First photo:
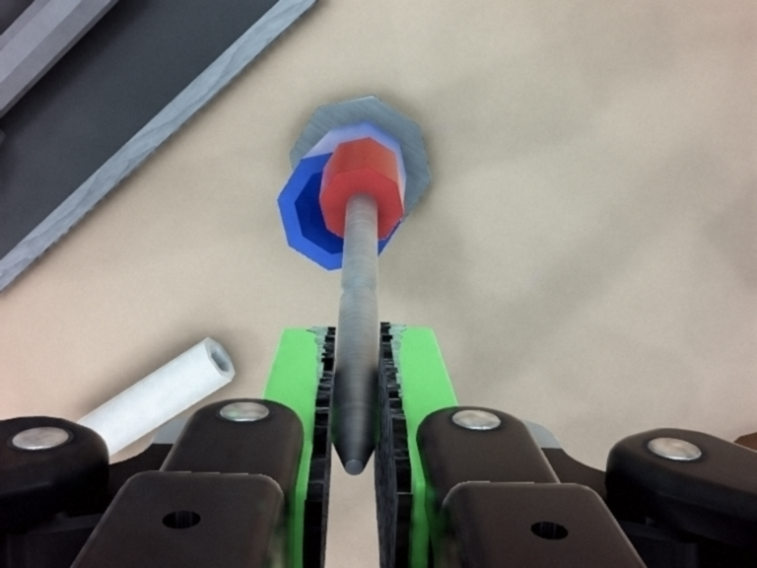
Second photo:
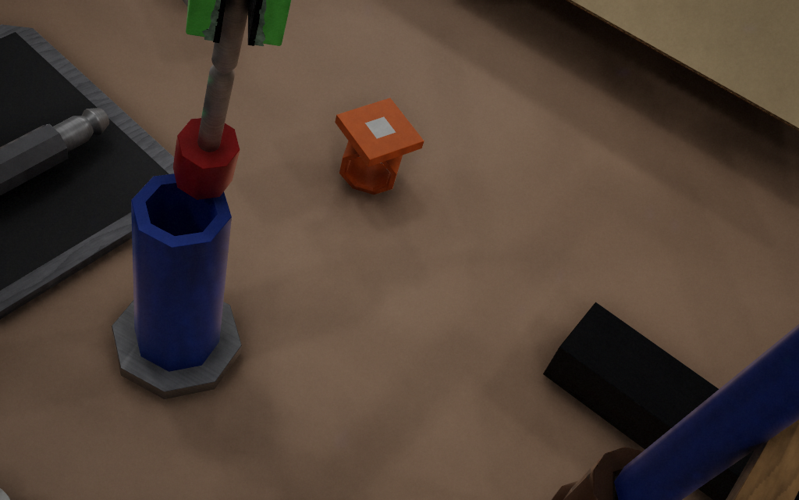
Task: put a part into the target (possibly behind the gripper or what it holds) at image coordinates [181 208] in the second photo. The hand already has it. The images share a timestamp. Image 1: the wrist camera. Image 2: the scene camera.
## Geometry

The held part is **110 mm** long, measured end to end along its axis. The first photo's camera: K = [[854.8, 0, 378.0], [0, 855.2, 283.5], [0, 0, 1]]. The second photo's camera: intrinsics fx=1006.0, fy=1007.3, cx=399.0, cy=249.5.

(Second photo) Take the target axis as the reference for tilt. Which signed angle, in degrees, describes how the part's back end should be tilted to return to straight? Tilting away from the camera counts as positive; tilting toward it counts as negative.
+12°

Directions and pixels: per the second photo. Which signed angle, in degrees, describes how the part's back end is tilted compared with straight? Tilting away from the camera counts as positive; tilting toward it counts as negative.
-12°

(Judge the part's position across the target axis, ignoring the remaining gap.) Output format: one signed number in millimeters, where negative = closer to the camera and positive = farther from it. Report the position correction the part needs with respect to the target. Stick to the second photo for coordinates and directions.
-10.6

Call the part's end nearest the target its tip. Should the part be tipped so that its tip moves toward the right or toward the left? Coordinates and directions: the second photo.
Its tip should move toward the right.

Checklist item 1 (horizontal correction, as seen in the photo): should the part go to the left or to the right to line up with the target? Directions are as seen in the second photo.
Left

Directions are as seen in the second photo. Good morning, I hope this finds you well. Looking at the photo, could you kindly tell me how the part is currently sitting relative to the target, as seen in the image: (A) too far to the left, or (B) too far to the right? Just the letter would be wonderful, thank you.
B

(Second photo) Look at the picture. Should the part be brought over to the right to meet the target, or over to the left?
left
